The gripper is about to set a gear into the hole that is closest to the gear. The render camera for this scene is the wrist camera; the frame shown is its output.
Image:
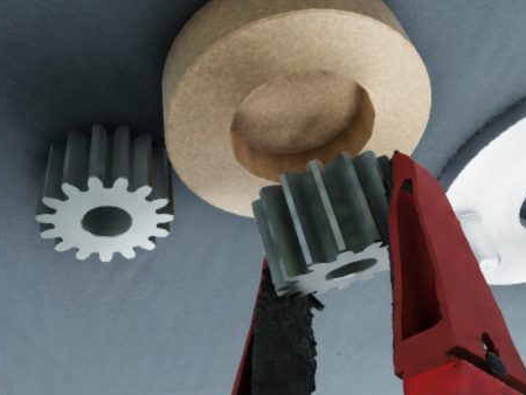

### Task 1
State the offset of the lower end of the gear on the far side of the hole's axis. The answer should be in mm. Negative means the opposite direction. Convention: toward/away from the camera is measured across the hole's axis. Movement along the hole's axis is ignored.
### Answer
0.2

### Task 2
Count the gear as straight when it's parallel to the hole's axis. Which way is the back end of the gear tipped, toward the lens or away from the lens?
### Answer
Away from the lens

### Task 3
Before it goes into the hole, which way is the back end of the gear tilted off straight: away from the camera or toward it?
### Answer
The back end is tilted 21° away from the camera.

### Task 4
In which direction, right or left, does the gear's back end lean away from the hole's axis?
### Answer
right

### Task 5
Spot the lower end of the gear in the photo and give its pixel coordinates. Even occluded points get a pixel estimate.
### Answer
(322, 187)

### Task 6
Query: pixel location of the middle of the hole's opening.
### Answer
(303, 130)

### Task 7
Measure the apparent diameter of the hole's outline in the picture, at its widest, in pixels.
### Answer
149 px

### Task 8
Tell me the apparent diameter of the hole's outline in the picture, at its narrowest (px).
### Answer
110 px

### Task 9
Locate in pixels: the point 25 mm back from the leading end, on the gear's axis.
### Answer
(350, 268)

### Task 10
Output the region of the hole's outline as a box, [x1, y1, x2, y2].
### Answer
[228, 69, 374, 183]

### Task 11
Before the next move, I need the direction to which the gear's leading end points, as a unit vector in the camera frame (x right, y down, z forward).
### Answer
[-0.31, -0.86, 0.41]

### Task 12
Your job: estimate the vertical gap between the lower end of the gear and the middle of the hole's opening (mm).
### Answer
25.0 mm

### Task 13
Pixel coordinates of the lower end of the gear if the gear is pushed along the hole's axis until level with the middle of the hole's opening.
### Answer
(304, 131)

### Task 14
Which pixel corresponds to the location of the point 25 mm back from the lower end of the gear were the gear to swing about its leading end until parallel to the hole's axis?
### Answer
(344, 256)
